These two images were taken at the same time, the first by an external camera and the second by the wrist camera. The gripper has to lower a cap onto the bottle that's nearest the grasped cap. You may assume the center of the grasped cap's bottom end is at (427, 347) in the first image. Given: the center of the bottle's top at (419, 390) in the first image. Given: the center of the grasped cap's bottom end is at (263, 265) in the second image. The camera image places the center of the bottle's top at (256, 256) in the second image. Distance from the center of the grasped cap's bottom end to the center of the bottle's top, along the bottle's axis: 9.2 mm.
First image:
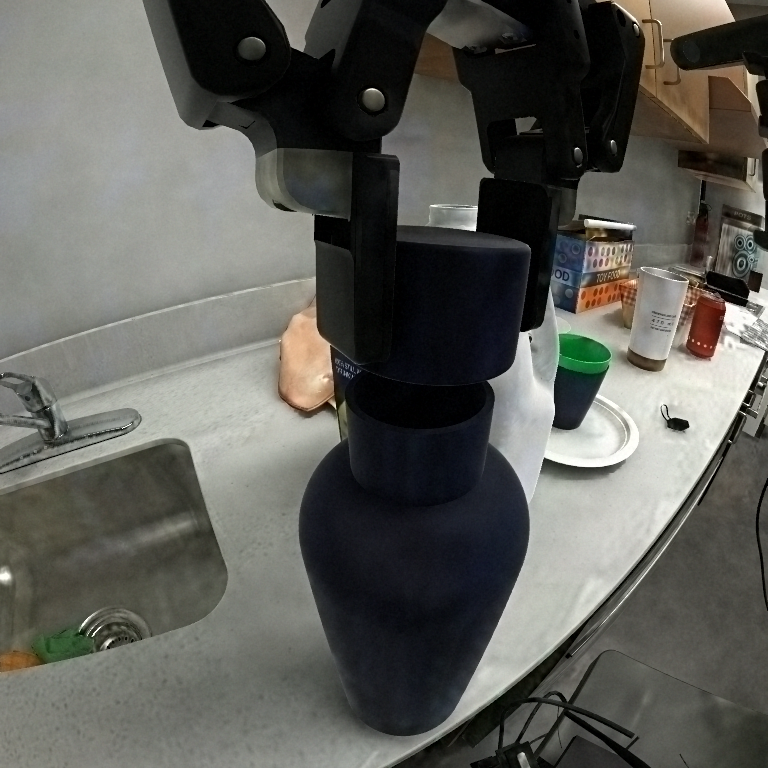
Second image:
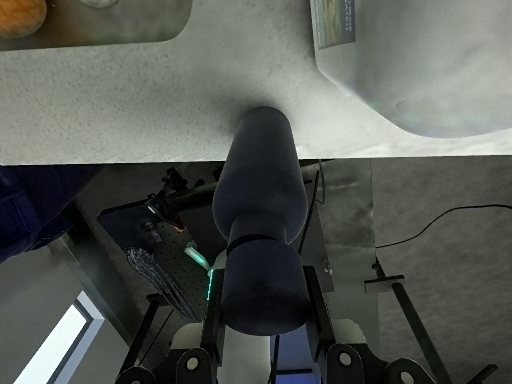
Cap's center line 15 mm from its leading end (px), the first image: (432, 286)
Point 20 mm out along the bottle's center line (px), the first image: (422, 311)
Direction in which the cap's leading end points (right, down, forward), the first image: [-0.03, 0.89, 0.46]
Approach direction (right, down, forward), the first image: [0.02, 0.88, 0.48]
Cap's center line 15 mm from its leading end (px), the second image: (264, 290)
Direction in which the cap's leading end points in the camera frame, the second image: [-0.01, -0.56, 0.83]
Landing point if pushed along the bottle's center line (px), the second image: (264, 252)
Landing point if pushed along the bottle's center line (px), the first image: (426, 380)
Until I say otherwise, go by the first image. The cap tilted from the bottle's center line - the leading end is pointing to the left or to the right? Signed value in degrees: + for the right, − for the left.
-3
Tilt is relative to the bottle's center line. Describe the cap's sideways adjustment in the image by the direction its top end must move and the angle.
Left, 3°
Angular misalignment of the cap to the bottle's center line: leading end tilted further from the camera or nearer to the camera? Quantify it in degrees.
Nearer, 2 degrees
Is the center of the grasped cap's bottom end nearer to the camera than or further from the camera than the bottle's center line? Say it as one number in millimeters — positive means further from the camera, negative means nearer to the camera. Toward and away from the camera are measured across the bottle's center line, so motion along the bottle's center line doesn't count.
5.1
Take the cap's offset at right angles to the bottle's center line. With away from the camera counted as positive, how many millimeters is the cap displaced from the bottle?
5.1 mm
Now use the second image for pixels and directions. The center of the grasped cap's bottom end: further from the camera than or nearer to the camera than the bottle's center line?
Nearer
